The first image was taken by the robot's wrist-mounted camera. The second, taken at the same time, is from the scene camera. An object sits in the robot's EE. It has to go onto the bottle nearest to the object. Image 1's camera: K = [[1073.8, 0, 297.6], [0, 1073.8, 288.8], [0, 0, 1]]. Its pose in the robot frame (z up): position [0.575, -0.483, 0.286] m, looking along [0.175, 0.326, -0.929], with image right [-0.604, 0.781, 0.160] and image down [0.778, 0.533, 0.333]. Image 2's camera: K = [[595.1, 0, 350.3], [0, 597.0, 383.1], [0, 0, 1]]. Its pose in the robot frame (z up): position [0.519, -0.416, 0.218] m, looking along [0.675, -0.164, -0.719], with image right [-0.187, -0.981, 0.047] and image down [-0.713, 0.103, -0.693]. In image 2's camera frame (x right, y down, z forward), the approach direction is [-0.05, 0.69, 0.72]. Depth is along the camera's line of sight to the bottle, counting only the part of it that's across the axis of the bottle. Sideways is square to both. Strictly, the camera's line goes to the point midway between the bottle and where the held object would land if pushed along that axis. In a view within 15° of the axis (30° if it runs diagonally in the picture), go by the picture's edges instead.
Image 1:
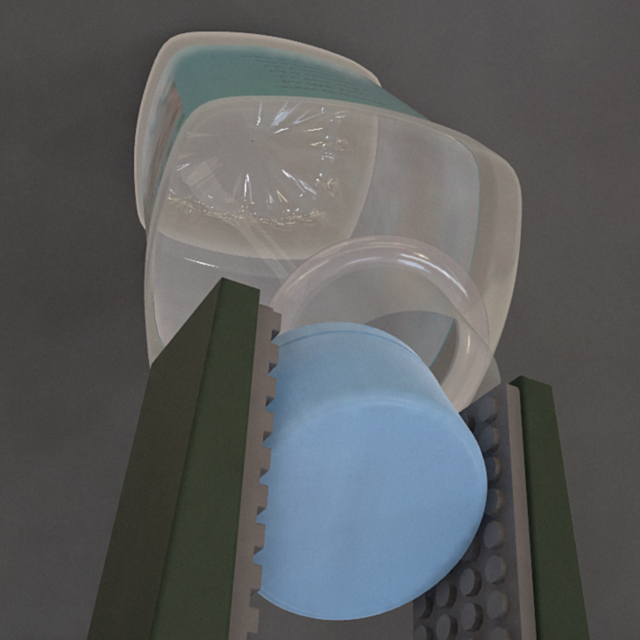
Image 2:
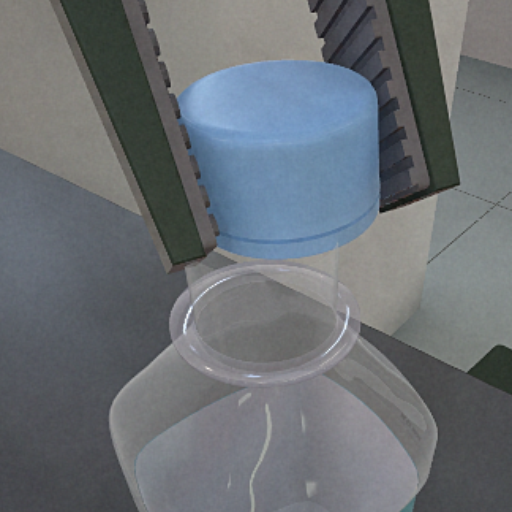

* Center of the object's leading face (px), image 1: (323, 431)
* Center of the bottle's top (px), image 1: (376, 350)
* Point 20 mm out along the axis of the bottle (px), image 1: (412, 412)
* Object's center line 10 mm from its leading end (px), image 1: (342, 473)
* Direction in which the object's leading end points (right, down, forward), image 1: [-0.22, -0.38, 0.90]
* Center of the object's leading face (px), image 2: (288, 207)
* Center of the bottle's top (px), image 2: (266, 313)
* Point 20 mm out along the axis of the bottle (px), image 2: (259, 211)
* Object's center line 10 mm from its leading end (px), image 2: (281, 151)
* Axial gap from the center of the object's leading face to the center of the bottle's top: 14.7 mm
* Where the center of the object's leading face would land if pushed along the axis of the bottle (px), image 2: (290, 278)
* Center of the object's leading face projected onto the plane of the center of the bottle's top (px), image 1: (304, 384)

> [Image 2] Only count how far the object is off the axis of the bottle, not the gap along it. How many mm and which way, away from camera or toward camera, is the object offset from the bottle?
10.2 mm away from the camera.

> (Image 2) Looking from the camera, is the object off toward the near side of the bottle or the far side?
Far side

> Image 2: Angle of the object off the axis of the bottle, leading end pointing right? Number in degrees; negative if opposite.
5

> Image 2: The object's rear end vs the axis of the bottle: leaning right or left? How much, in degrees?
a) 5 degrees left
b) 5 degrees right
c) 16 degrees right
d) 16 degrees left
a

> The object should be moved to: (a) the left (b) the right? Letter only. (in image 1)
b

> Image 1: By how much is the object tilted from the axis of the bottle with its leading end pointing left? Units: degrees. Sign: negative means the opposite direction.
2

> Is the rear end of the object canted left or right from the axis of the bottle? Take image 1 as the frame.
Right
